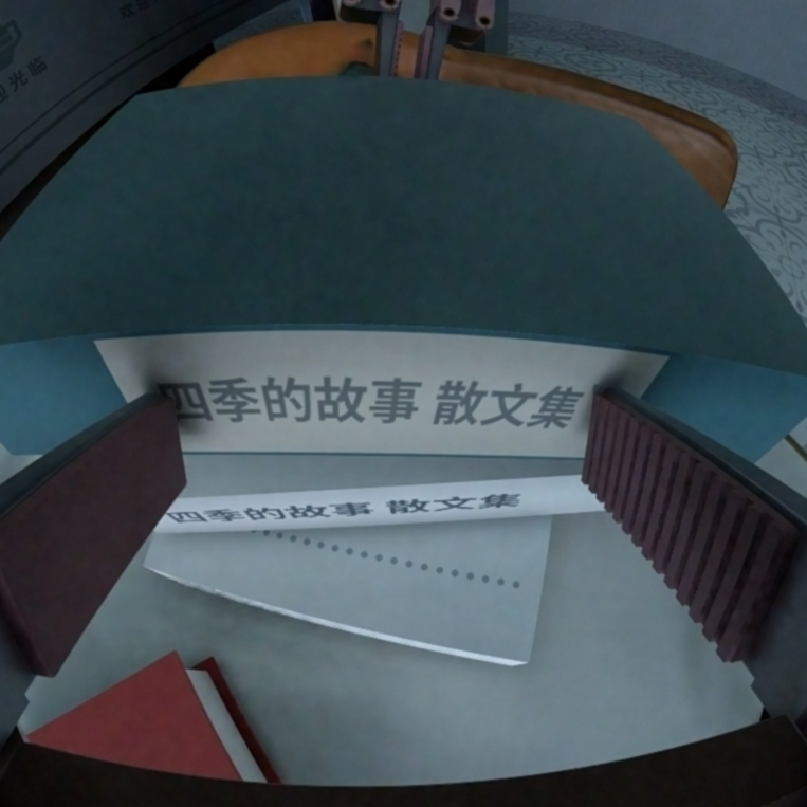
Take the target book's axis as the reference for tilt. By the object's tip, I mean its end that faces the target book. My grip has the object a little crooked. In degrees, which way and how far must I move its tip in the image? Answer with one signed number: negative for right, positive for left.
-10°
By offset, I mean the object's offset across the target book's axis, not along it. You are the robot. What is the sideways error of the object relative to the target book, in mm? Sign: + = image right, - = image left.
-1.8 mm
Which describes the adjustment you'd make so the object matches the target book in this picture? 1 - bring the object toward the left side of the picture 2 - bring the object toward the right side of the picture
2
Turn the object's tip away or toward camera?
away
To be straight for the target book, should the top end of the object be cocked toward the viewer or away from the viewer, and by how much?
Toward the viewer, 5°
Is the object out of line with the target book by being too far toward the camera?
Yes
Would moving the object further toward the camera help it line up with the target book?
No
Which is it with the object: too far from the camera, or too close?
Too close to the camera, 11.6 mm.
